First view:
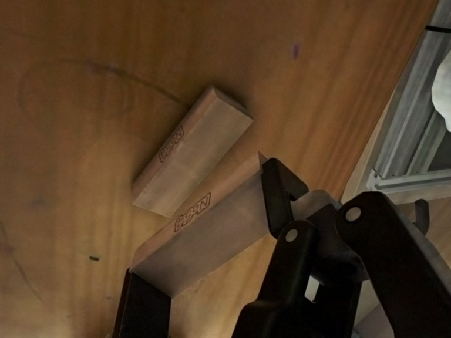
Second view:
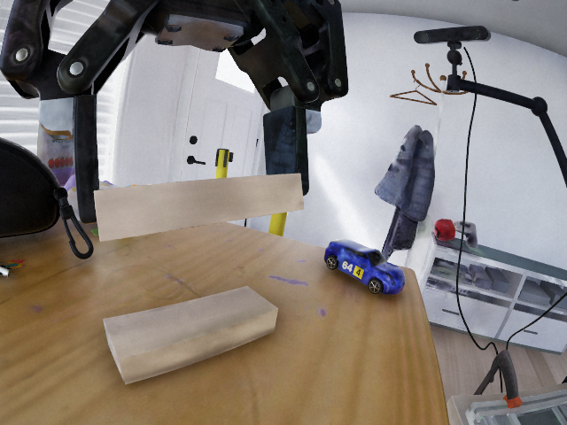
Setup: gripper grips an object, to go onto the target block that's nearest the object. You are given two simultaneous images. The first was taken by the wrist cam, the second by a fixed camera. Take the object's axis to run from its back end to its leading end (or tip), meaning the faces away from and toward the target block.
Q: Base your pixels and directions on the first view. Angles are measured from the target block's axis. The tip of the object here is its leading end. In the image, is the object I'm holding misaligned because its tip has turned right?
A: Yes
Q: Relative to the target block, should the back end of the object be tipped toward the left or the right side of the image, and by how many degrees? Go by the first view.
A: Toward the right side, 14 degrees
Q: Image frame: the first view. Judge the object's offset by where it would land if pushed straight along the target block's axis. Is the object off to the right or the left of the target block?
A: It's off to the right.
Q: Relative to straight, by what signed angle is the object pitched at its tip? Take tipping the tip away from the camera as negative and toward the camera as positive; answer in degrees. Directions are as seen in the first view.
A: -10°
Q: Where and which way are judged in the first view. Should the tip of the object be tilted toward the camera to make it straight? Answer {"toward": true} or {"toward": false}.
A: {"toward": true}
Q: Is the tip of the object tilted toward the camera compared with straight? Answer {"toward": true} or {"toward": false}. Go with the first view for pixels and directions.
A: {"toward": false}
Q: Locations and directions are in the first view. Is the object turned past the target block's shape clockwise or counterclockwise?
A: clockwise
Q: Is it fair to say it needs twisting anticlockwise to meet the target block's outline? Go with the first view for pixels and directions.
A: Yes
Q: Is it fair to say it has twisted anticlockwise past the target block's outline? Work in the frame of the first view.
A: No
